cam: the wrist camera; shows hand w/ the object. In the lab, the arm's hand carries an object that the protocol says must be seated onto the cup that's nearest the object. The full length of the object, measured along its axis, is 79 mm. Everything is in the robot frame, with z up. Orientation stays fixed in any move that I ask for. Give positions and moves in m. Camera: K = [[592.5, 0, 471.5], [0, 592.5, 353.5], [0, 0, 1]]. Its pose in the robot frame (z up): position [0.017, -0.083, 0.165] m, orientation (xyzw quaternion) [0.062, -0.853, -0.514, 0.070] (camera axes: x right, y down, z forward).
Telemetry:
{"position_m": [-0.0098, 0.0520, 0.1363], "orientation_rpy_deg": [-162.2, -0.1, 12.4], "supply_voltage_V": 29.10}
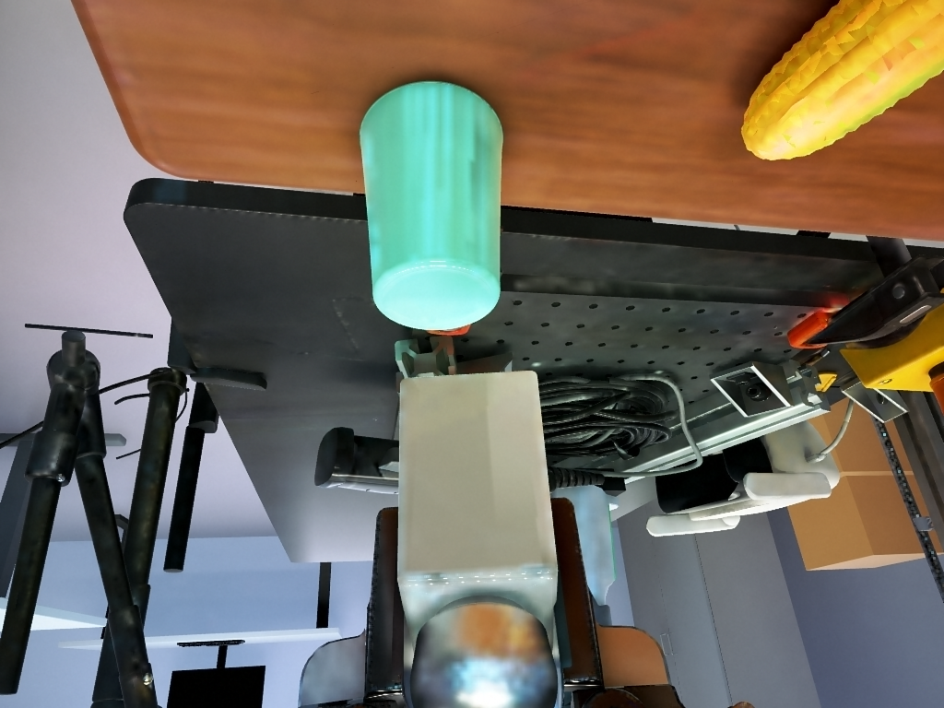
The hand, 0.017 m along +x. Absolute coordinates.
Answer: [0.0072, 0.0520, 0.1363]
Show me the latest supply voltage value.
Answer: 29.10 V
